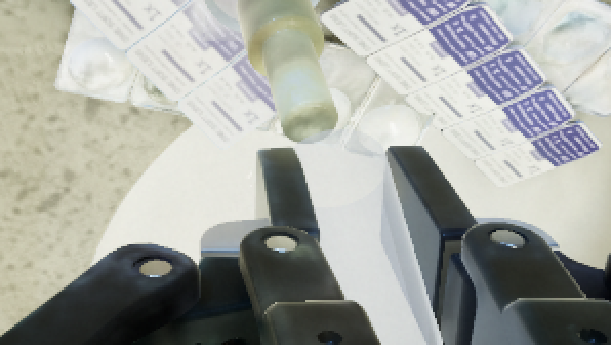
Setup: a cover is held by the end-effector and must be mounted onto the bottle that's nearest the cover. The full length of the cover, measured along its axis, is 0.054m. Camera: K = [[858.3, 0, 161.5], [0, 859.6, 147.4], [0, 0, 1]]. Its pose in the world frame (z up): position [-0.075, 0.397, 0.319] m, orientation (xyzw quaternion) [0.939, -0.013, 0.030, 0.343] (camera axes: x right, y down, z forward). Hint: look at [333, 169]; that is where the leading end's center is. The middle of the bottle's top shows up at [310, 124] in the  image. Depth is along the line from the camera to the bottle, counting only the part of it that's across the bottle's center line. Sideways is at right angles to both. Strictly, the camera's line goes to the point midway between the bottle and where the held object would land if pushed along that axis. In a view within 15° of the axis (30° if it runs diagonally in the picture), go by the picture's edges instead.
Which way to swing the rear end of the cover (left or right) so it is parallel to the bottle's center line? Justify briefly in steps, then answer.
Leading end at [333, 169]
30 mm back along its center line: [361, 287]
If it were straight, that would be at [371, 285]
The difference has a component of 9.1 px left
At about 5.91 px/mm, that's 9.1 / 5.91 = 1.5 mm
Its rear end leans asin(1.5 / 30) = 3° that way, so its leading end points right
Answer: right

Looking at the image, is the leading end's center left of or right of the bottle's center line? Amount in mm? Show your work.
Leading end at [333, 169], bottle at [310, 124]
Gap along the axis ≈ 12.9 mm
Pushed straight on, it lands at [319, 129]
Its miss has a component of 7.2 px right
Scale that way ≈ 4.85 px/mm
Offset = 7.2 / 4.85 = 1.5 mm
Answer: 1.5 mm right

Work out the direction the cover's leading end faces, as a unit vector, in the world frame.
[0.05, 0.01, -1.00]

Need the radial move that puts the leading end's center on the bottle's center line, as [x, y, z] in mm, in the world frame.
[-2.0, 1.3, 0.0]

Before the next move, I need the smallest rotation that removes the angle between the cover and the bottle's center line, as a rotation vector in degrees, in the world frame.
[0, 3, 0]
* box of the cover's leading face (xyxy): [279, 129, 387, 207]
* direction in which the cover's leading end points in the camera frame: [-0.01, -0.65, 0.76]
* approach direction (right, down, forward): [-0.06, -0.64, 0.76]
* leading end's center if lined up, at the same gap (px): [323, 165]
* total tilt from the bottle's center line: 3°
